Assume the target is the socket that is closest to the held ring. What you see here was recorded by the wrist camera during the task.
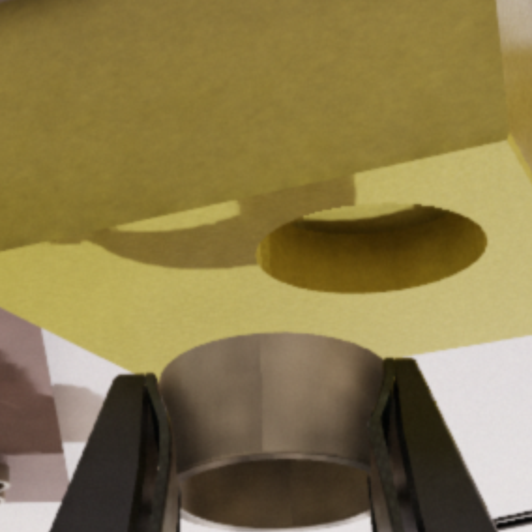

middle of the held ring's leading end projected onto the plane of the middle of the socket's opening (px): (270, 258)
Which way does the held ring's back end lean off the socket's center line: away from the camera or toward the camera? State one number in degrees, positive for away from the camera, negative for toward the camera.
-8
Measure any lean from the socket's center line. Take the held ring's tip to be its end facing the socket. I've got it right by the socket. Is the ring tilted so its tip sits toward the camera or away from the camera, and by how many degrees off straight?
Tip away from the camera, 8°
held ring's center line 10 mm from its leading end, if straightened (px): (280, 473)
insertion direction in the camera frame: [-0.06, -0.96, 0.26]
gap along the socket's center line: 14.9 mm
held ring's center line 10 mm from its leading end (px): (278, 469)
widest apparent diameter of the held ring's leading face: 233 px
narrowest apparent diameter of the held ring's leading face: 96 px
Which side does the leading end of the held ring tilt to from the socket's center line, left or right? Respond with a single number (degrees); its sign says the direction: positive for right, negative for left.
+1
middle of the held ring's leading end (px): (276, 384)
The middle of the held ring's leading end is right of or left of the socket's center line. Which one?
left
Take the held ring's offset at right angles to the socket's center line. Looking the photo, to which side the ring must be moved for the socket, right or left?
Right
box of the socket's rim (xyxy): [255, 203, 486, 293]
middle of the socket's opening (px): (371, 252)
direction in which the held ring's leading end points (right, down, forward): [-0.05, -0.92, 0.39]
